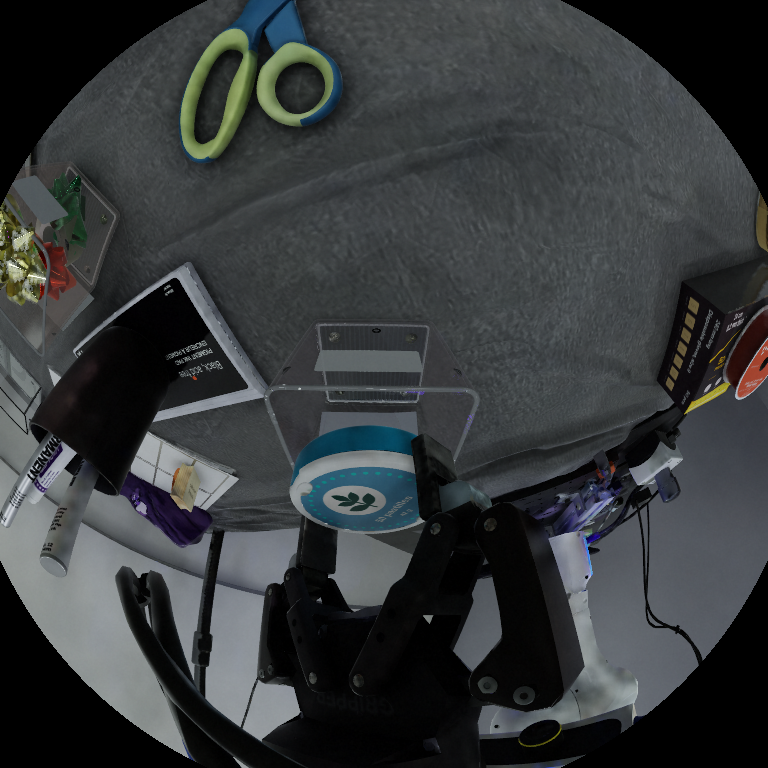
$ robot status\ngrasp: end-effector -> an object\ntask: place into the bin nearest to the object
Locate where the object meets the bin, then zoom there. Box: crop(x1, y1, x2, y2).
crop(170, 300, 520, 650)
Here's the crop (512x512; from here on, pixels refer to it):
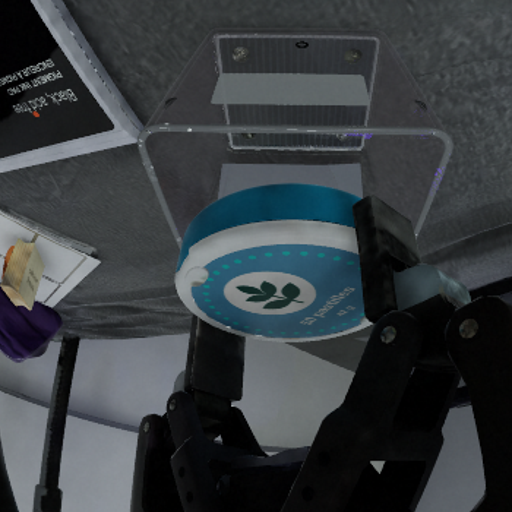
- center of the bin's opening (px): [294, 223]
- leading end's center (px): [291, 251]
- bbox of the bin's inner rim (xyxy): [137, 131, 452, 276]
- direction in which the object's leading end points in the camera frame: [-0.04, -0.62, 0.78]
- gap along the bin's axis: 12.1 mm
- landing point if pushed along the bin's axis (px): [291, 223]
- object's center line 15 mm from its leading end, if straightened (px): [290, 288]
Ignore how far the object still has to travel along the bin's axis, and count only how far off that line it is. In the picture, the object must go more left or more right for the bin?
More right
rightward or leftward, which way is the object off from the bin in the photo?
leftward
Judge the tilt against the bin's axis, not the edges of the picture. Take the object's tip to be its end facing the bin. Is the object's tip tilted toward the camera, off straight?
No.
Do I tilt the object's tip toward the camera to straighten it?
Yes.
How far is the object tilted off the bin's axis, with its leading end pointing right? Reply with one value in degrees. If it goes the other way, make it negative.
-1
